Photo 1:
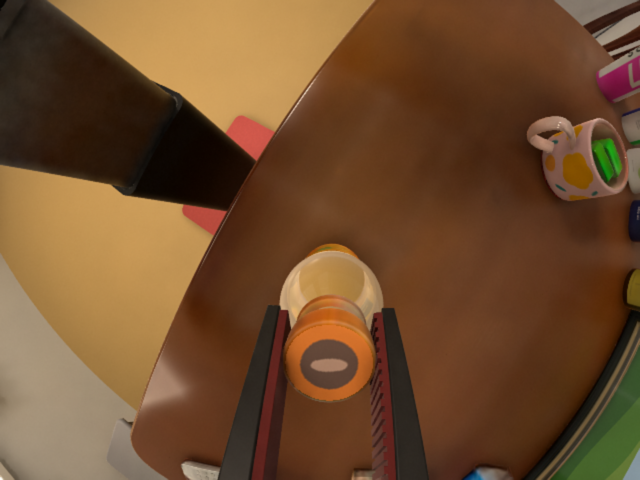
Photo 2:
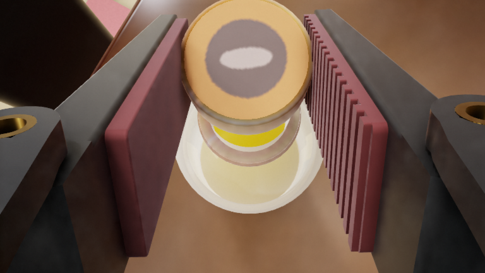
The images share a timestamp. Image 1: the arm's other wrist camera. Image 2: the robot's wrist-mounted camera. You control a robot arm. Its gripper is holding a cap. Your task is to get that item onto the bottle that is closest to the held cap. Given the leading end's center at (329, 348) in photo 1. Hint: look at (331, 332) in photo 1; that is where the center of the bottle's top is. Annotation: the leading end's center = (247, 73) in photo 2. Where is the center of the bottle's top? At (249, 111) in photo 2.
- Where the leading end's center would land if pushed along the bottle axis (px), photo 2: (247, 98)
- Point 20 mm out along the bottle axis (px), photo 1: (330, 349)
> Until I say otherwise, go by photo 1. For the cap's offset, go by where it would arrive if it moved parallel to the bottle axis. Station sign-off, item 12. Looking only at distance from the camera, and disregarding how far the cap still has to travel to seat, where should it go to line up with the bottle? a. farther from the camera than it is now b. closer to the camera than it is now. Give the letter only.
a
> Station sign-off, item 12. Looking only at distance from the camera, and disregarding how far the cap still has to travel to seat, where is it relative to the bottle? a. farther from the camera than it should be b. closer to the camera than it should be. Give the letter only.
b
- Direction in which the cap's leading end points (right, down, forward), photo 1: [0.05, -0.05, 1.00]
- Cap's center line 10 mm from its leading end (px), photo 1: (329, 360)
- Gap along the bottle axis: 29 mm
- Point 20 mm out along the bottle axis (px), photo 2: (249, 97)
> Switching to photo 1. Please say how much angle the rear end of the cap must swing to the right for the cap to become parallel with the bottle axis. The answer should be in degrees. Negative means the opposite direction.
1
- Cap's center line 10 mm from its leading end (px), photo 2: (246, 62)
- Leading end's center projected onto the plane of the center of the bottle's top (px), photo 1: (330, 324)
